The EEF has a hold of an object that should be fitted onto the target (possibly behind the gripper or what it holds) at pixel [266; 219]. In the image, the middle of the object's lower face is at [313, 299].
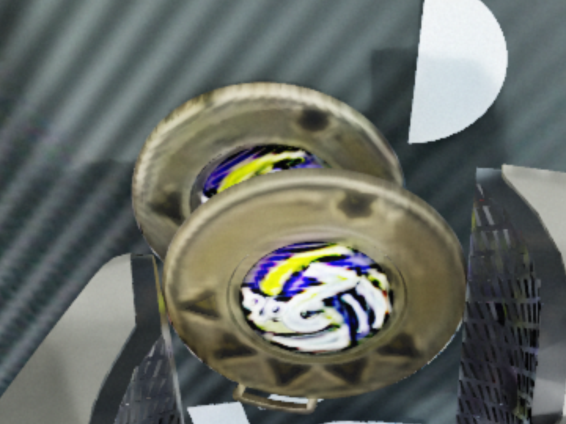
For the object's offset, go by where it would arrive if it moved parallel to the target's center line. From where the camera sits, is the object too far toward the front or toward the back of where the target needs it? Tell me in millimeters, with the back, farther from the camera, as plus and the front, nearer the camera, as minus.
-3.2 mm
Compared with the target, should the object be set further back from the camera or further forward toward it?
Further back
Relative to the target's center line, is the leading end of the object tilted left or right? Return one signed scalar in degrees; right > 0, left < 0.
0
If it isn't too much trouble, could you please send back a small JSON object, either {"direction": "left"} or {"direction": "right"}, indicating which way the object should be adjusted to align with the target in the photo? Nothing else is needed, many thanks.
{"direction": "left"}
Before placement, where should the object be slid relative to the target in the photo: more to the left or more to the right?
It should be slid more to the left.
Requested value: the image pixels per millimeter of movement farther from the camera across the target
5.6
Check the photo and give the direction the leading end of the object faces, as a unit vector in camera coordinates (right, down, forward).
[-0.05, -0.78, 0.63]
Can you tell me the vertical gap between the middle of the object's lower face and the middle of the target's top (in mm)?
19.1 mm
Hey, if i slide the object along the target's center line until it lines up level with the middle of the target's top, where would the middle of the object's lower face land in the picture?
[312, 202]
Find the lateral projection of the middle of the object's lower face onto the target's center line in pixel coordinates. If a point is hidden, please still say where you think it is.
[263, 317]
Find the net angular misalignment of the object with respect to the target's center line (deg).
0°
